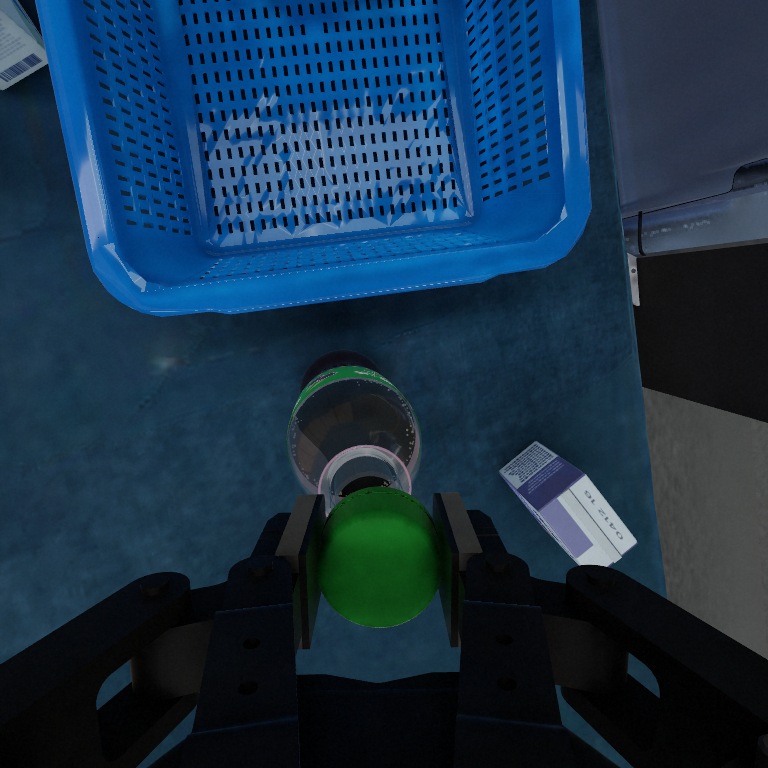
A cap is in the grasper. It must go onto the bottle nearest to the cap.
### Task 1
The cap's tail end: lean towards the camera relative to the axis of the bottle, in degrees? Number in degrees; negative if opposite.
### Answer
1.3

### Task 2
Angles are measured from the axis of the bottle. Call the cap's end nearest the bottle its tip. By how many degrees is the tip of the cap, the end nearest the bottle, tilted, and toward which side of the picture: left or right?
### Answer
5.7° to the right

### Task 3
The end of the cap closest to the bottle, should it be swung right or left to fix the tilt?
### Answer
It should be swung left.

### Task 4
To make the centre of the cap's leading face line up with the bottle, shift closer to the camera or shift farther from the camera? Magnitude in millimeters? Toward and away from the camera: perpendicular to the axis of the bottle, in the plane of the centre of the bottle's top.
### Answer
farther, 4 mm
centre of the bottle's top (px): (368,508)
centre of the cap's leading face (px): (379,541)
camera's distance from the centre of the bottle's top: 18.6 cm
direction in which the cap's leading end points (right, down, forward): [-0.01, -0.16, 0.99]

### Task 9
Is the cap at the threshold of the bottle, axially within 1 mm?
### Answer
no
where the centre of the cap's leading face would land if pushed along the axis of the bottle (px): (368,496)
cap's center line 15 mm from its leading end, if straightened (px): (385,569)
